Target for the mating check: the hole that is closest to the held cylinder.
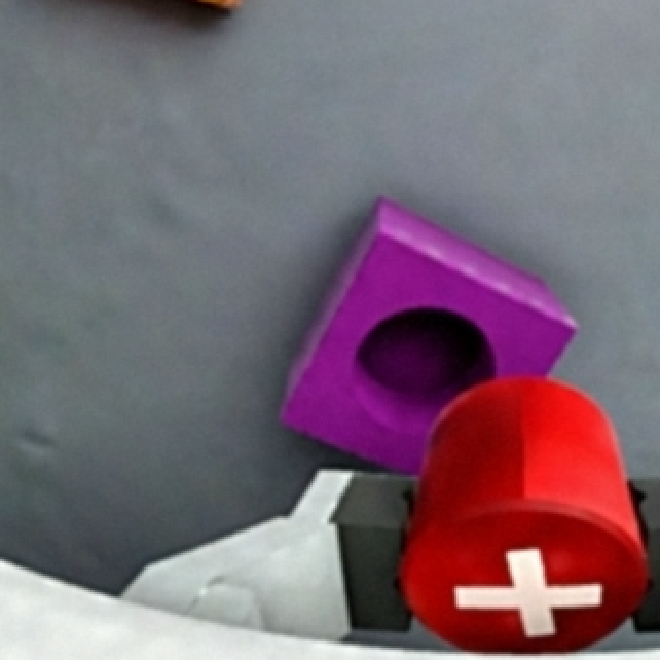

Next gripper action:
Swing the held cylinder's tail end 12 degrees right and 3 degrees farther from the camera, pivoting on its leading end. Shift the held cylinder 0.0132 m left and 0.0015 m farther from the camera. Then slide it straight in.
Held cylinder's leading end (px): (521, 456)
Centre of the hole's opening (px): (424, 374)
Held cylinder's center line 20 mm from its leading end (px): (523, 538)
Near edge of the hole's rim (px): (406, 309)
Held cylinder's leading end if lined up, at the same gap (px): (445, 484)
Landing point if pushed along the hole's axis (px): (482, 352)
